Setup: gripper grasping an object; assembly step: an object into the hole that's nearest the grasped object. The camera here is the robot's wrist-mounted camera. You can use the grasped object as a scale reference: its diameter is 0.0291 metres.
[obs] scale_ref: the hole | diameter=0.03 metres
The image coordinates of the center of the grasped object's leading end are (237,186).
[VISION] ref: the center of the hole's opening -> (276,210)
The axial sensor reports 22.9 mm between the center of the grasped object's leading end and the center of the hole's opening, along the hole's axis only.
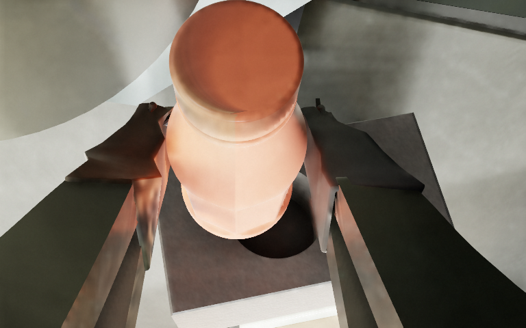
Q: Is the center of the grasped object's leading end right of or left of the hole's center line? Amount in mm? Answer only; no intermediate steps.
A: left, 11.9 mm
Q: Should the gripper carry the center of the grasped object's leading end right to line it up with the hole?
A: yes
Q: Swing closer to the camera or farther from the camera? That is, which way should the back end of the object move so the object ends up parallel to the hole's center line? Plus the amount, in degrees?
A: farther, 7.2 deg
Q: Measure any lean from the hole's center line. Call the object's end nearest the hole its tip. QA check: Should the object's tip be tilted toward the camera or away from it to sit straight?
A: The tip should be tilted 7.2° toward the camera.
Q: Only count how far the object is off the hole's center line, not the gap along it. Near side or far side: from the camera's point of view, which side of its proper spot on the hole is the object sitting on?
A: Near side
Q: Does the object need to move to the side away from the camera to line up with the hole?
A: Yes
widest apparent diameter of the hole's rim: 97 px
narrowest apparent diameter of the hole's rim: 92 px
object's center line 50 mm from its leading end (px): (235,121)
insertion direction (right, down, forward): [-0.05, 0.40, 0.92]
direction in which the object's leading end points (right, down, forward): [-0.04, 0.28, 0.96]
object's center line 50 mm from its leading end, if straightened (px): (240,90)
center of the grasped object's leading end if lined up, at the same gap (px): (282,183)
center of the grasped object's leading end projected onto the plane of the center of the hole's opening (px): (236,213)
